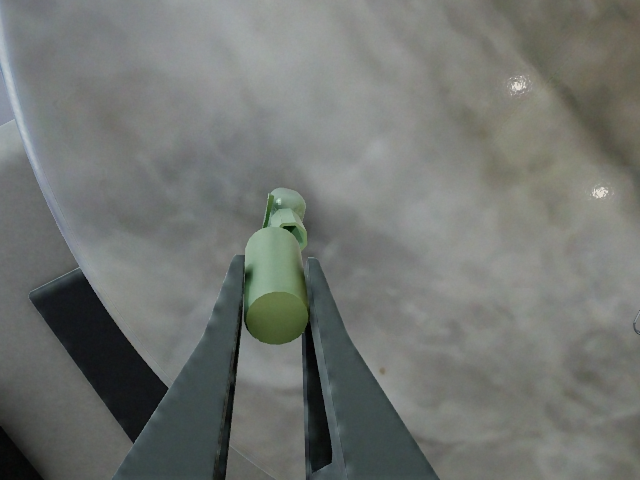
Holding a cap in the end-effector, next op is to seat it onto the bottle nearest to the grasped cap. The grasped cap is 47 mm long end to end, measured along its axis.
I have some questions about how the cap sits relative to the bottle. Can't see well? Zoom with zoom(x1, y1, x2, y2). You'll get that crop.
zoom(200, 190, 340, 330)
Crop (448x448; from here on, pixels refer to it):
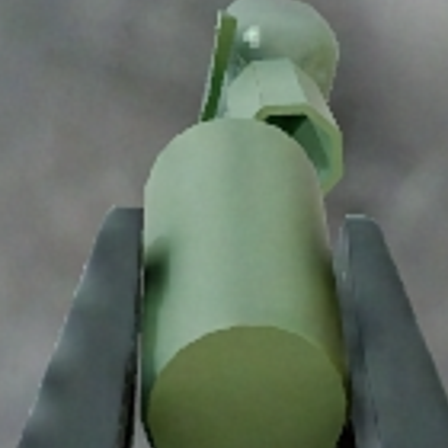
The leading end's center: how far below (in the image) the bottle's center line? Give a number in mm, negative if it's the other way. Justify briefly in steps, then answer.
Leading end at [233, 197], bottle at [288, 158]
Gap along the axis ≈ 27.2 mm
Pushed straight on, it lands at [228, 150]
Its miss has a component of 9.6 px toward the top of the picture
Scale that way ≈ 7.11 px/mm
Offset = 9.6 / 7.11 = 1.4 mm
Answer: -1.4
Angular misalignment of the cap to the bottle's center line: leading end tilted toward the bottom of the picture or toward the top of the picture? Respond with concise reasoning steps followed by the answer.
Leading end at [233, 197]
30 mm back along its center line: [241, 318]
If it were straight, that would be at [240, 272]
The difference has a component of 47.4 px toward the bottom of the picture
At about 9.81 px/mm, that's 47.4 / 9.81 = 4.8 mm
Its back end leans asin(4.8 / 30) = 9° that way, so its leading end points toward the top of the picture
Answer: up
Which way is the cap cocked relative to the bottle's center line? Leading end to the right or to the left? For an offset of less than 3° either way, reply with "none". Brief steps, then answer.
Leading end at [233, 197]
30 mm back along its center line: [241, 318]
If it were straight, that would be at [240, 272]
The difference has a component of 0.0 px to the right
At about 10.33 px/mm, that's 0.0 / 10.33 = 0.0 mm
Its back end leans asin(0.0 / 30) = 0° that way
Answer: none
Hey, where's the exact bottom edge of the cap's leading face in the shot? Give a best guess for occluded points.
[235, 276]
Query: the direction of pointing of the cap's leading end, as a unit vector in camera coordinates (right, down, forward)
[-0.13, -0.37, 0.92]
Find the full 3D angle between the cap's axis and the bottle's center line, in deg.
9°
